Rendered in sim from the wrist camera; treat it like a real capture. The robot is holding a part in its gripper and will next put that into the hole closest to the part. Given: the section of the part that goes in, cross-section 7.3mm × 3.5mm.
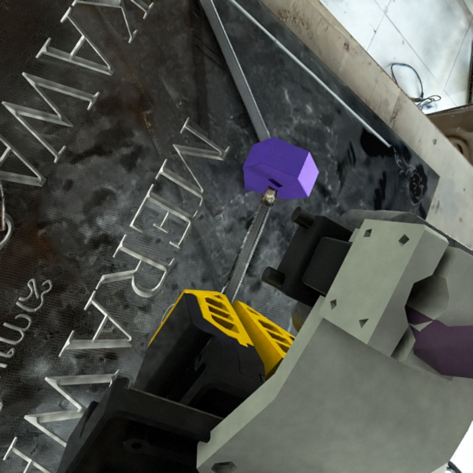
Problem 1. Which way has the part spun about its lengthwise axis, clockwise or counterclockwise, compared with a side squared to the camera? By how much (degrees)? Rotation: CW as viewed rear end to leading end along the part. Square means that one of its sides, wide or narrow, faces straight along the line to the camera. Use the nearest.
Hard to tell from this view: probably between 33° clockwise and 3° counterclockwise. I'd look again from closer, or from another side.
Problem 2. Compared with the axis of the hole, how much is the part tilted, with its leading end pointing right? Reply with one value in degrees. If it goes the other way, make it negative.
-1
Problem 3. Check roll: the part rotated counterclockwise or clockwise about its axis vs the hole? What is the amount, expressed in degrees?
Can't tell exactly from this view: probably between 14° clockwise and 22° counterclockwise. I'd look again from closer, or from another side.
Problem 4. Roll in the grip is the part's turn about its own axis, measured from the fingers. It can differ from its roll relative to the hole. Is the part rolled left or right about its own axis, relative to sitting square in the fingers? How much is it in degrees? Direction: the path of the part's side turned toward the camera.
Hard to tell from this view: somewhere between 12° left and 24° right. A closer look or another angle would help.
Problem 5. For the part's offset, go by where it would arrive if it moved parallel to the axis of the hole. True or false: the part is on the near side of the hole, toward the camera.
True
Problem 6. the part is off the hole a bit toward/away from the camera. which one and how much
toward, 3.0 mm
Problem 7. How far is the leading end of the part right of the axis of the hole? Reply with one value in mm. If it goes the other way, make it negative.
+0.3
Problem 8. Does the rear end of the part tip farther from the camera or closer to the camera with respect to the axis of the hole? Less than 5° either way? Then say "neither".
neither
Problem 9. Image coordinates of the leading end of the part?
(273, 188)
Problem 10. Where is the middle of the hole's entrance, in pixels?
(275, 182)
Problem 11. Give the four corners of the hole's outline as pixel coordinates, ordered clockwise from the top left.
(266, 179), (271, 178), (283, 186), (278, 187)
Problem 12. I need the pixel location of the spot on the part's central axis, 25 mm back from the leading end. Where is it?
(256, 228)
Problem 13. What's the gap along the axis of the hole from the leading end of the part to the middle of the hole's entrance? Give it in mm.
4.6 mm
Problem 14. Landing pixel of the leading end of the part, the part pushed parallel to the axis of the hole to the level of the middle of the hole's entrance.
(276, 181)
